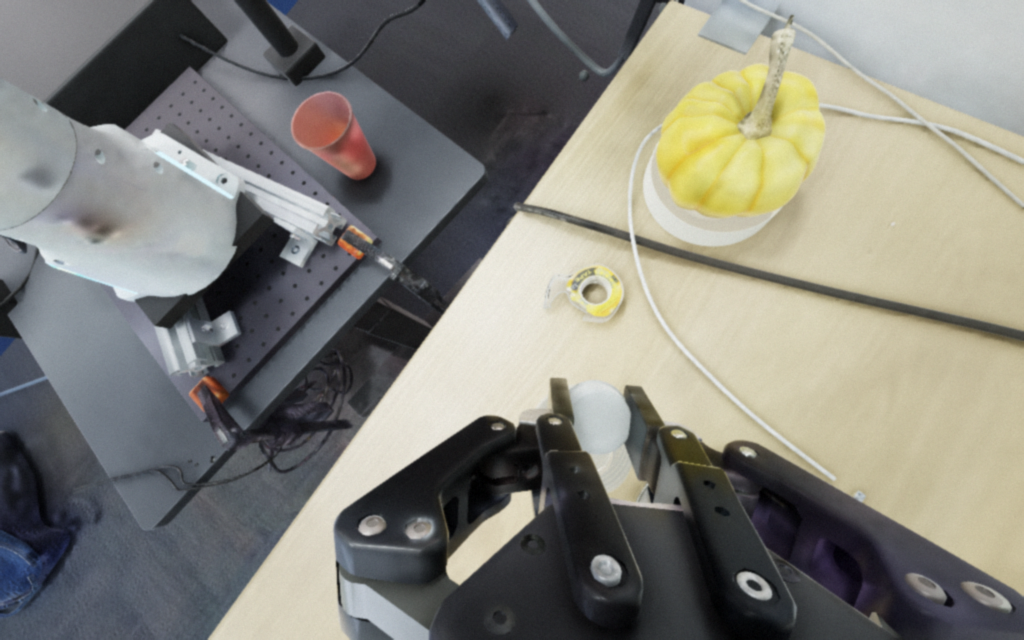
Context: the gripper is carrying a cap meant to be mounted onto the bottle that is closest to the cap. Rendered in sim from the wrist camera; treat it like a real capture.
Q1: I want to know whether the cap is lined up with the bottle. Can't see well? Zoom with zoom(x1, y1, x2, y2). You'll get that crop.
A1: zoom(470, 310, 670, 510)
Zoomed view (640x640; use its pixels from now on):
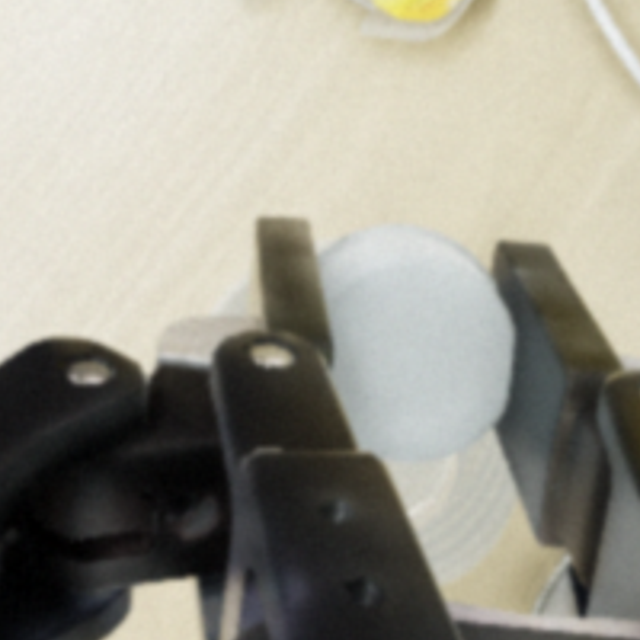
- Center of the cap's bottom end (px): x=395, y=331
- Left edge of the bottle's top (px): x=281, y=440
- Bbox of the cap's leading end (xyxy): [286, 223, 506, 437]
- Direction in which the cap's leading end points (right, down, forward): [0.06, -0.05, 1.00]

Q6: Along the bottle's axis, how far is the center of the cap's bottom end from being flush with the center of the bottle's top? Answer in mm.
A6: Unclear when looking along the axis: probably 11 to 31 mm. A look from the side would settle it.
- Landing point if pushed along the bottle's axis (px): x=385, y=324
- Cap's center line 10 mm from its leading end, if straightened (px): x=401, y=334

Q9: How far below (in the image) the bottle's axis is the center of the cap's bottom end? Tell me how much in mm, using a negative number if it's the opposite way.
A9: -17.3

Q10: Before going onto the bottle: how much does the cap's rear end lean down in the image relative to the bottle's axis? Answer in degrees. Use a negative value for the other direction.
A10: 14

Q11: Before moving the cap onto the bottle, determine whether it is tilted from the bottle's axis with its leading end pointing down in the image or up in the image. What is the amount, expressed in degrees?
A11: 14 degrees up

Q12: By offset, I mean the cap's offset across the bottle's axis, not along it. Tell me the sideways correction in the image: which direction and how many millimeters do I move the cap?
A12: Left, 3.5 mm

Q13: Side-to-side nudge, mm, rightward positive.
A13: -3.5 mm
